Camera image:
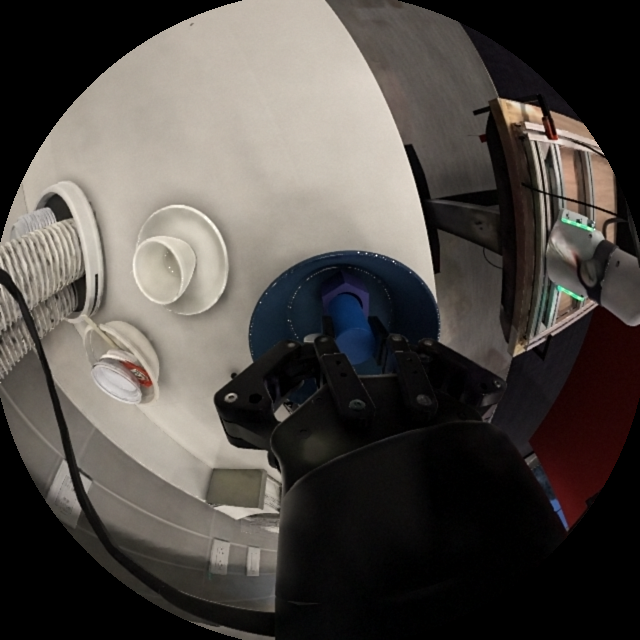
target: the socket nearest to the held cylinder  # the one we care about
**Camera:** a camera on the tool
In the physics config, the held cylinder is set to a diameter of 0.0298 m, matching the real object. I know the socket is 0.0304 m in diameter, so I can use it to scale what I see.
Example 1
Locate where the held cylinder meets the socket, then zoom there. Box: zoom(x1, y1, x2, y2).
zoom(300, 260, 410, 370)
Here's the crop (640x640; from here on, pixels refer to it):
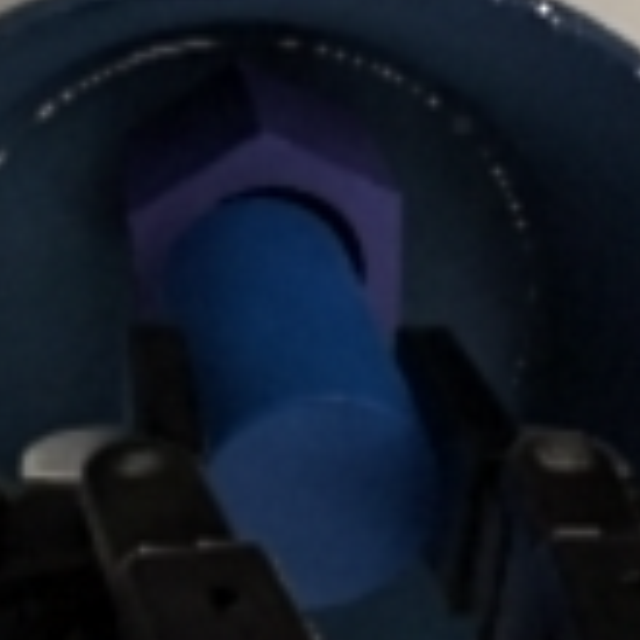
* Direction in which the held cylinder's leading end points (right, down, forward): [-0.03, -0.47, 0.88]
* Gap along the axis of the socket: 0.2 cm
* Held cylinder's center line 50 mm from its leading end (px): (304, 464)
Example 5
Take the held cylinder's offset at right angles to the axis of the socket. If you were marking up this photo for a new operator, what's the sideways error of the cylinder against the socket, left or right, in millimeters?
Left, 3 mm
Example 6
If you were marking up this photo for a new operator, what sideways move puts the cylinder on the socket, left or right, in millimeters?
Right, 3 mm
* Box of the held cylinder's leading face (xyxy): [157, 196, 349, 372]
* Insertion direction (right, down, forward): [-0.02, -0.50, 0.86]
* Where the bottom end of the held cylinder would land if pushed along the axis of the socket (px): (252, 280)
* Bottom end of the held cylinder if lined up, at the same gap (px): (270, 284)
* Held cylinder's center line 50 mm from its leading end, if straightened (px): (300, 479)
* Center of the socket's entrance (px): (268, 277)
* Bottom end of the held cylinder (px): (254, 287)
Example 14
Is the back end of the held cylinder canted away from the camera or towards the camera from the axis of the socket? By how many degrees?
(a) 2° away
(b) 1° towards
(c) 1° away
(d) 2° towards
d
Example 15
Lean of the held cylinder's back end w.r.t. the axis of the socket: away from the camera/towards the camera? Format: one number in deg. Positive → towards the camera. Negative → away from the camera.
2
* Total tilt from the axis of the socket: 3°
